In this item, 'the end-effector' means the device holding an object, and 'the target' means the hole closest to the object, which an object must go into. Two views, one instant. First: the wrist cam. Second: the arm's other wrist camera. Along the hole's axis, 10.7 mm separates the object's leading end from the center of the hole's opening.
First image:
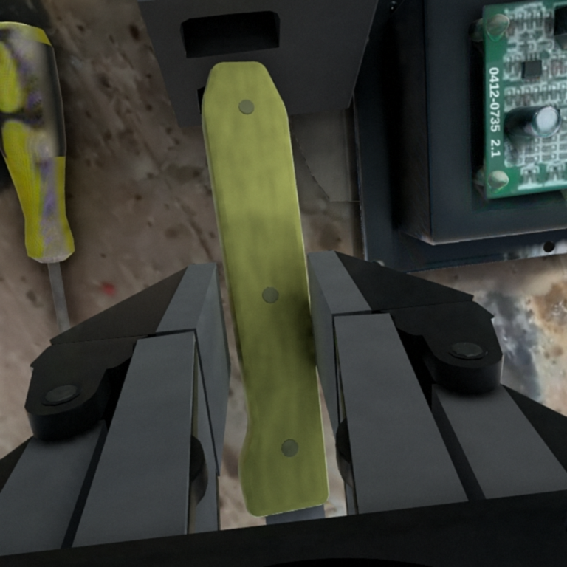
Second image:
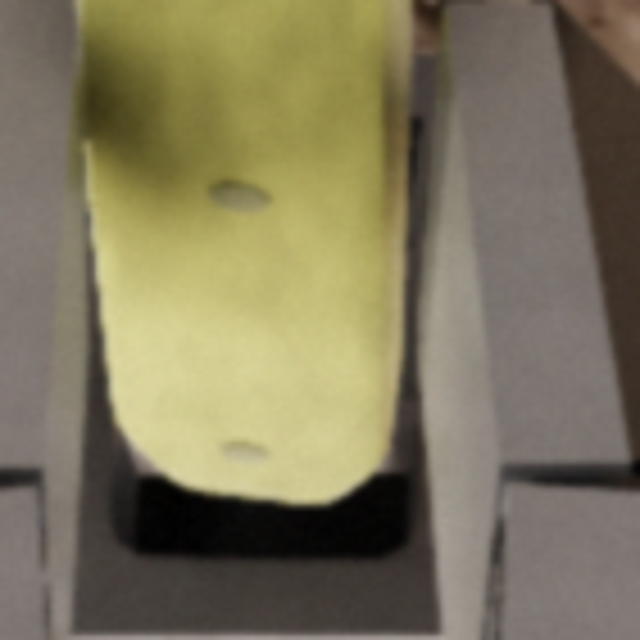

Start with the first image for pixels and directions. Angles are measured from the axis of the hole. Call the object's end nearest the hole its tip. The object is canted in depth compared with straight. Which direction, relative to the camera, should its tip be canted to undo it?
Away from the camera

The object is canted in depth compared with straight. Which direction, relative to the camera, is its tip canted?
Toward the camera

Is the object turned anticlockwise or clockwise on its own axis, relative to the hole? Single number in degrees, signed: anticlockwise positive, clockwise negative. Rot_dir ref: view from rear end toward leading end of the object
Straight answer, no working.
-7

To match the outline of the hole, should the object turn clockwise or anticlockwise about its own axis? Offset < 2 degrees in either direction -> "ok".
Anticlockwise

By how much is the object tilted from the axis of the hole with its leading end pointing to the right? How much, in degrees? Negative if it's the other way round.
1

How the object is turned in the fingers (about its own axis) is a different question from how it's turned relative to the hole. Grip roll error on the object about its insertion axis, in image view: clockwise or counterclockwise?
clockwise

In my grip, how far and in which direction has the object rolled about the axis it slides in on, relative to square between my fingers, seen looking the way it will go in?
9° clockwise
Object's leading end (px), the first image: [237, 68]
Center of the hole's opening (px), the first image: [231, 34]
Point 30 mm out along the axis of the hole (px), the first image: [245, 135]
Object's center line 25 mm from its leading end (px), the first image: [248, 160]
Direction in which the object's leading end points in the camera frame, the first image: [-0.13, -0.99, 0.11]
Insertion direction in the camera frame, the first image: [-0.15, -0.96, 0.23]
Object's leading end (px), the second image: [260, 453]
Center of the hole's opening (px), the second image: [265, 478]
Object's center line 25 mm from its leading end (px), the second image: [259, 337]
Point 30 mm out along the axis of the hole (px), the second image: [258, 395]
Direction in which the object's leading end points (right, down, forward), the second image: [-0.08, 0.50, 0.86]
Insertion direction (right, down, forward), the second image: [-0.07, 0.39, 0.92]
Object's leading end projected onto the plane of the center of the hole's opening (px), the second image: [263, 480]
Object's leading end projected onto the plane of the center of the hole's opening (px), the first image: [232, 34]
